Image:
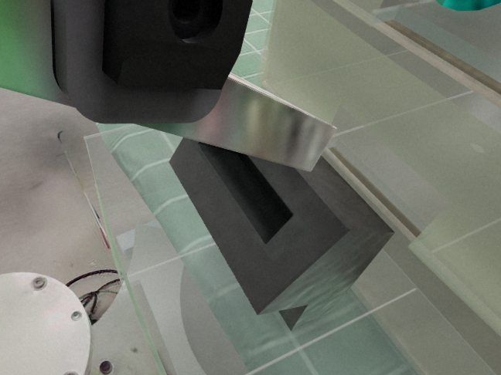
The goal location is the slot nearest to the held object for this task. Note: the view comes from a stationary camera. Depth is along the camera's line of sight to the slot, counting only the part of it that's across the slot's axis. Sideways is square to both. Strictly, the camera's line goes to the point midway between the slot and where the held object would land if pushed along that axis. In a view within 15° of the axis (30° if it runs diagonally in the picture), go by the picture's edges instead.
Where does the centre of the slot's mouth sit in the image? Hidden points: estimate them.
[238, 174]

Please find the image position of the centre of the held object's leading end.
[257, 110]

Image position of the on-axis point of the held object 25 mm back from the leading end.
[193, 84]

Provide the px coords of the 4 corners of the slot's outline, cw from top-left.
[215, 114], [293, 214], [265, 244], [197, 144]

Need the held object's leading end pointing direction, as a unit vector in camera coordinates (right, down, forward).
[0.75, 0.06, 0.66]

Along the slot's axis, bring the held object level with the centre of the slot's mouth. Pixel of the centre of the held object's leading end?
[304, 128]

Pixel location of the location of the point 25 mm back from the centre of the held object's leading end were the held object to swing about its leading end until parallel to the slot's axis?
[193, 85]

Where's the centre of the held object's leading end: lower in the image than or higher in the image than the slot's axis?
higher

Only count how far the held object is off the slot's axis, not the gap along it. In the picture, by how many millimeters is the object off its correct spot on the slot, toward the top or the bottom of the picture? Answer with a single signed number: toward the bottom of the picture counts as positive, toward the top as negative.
-22.6 mm

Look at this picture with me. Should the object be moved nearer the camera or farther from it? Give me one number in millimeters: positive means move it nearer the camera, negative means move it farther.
-24.4 mm

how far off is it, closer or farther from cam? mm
closer, 24.4 mm

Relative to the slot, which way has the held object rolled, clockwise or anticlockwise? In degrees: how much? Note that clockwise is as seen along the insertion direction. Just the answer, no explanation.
13° anticlockwise

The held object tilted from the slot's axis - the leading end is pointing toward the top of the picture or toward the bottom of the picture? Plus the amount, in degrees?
1° down

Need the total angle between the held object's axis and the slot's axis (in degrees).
1
